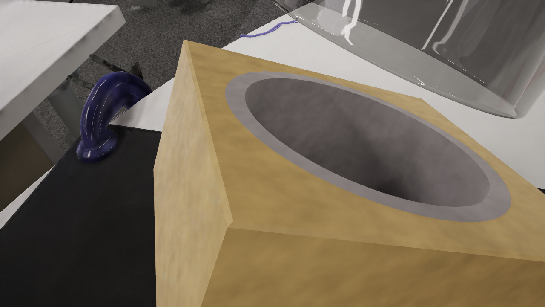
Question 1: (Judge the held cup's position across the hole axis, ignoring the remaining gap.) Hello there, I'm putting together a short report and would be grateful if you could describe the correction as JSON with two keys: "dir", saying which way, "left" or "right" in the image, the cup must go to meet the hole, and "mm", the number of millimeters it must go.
{"dir": "right", "mm": 2.9}

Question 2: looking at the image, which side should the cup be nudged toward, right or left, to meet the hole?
right

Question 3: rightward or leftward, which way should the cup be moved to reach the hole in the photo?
rightward

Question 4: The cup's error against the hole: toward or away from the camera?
Toward

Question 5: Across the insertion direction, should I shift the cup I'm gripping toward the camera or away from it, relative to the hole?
I should shift it away from the camera.

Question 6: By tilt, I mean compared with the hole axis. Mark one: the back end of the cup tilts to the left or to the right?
right

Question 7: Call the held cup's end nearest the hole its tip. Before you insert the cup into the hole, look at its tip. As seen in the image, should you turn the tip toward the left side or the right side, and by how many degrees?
The right side, 5 degrees
